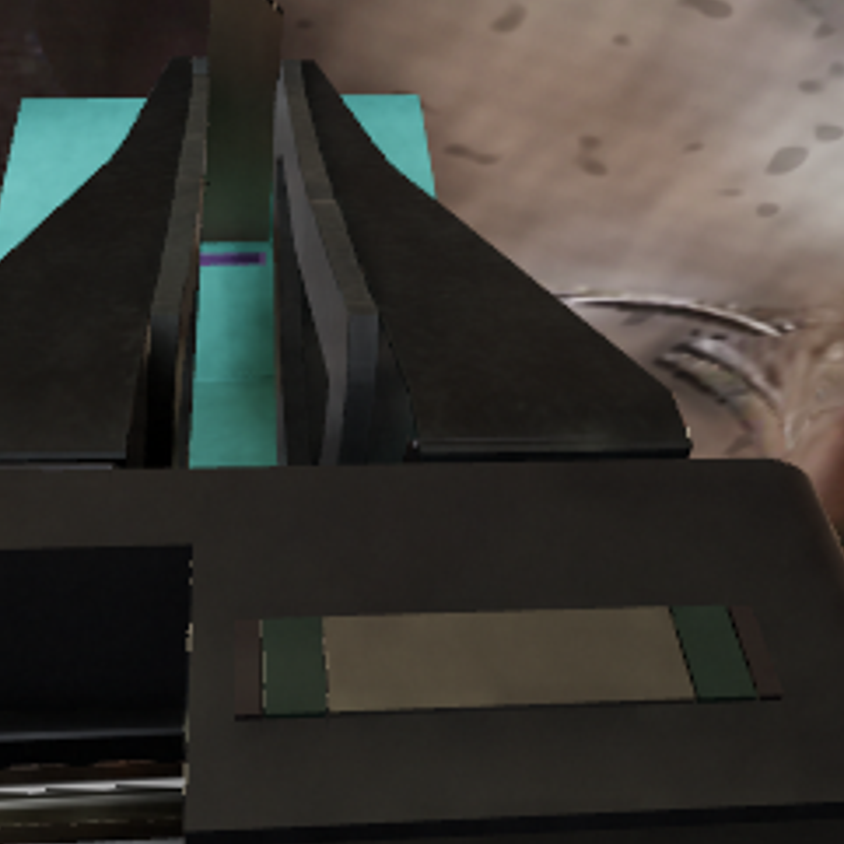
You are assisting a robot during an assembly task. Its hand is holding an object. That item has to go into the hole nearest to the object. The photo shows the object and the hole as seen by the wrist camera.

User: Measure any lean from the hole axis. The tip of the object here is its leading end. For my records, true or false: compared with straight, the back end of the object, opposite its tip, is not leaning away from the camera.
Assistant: True

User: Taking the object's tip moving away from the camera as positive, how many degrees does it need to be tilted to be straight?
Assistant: -5°

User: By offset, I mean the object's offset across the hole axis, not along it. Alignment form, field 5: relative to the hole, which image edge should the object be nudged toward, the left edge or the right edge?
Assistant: Left edge

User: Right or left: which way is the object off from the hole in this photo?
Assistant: It's off to the right.

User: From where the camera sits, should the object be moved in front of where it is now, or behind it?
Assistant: in front
